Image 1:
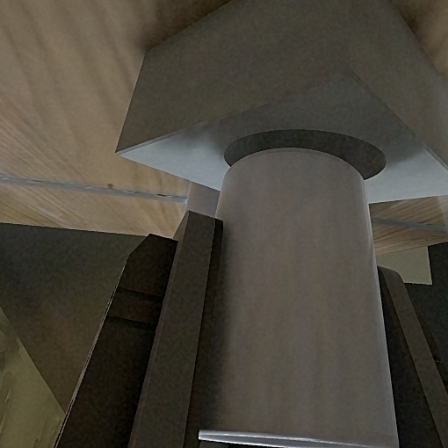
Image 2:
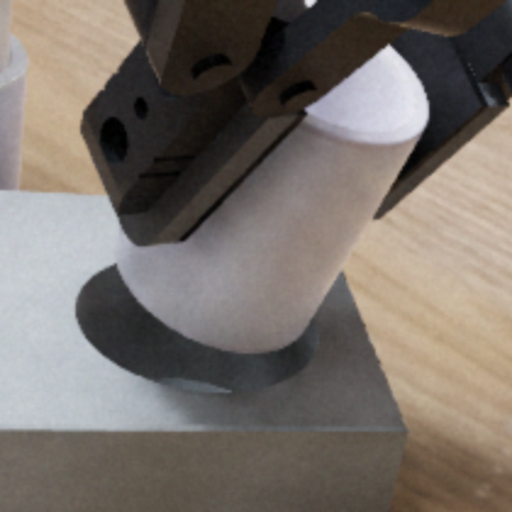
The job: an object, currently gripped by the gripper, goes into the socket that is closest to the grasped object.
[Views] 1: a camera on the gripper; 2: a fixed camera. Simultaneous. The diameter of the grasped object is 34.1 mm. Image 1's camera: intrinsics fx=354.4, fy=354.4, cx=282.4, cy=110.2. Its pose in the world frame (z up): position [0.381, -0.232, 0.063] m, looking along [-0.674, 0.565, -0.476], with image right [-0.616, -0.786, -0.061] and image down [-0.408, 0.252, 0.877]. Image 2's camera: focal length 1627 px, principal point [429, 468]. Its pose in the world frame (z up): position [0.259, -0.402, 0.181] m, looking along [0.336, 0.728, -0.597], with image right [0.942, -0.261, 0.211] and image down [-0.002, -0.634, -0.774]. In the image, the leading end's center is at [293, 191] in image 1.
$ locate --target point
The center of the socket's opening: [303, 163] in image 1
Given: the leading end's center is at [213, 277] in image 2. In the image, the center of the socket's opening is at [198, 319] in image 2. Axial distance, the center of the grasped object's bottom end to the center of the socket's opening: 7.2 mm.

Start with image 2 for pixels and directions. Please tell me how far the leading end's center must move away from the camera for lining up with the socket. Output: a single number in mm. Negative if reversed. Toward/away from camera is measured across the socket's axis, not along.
-1.8
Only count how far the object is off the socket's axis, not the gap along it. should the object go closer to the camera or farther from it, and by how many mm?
closer to the camera, 1.8 mm
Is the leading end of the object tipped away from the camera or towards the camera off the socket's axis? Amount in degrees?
Away, 6.9°
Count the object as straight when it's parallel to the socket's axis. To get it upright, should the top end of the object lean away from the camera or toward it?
away
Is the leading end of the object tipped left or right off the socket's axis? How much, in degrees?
Left, 14.9°
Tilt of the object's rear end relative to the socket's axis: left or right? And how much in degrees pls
Right, 14.9°
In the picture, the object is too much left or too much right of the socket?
Too much right
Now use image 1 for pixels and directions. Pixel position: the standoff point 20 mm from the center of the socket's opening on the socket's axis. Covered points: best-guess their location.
[300, 249]
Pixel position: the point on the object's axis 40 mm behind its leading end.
[284, 411]
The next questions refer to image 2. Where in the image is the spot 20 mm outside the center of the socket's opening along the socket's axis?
[215, 213]
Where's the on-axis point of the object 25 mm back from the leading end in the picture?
[274, 161]
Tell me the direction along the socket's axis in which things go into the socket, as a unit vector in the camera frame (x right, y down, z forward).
[-0.21, 0.77, 0.60]
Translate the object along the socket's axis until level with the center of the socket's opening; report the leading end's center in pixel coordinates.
[207, 314]
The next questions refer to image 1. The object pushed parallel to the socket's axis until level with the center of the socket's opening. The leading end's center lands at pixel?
[294, 162]
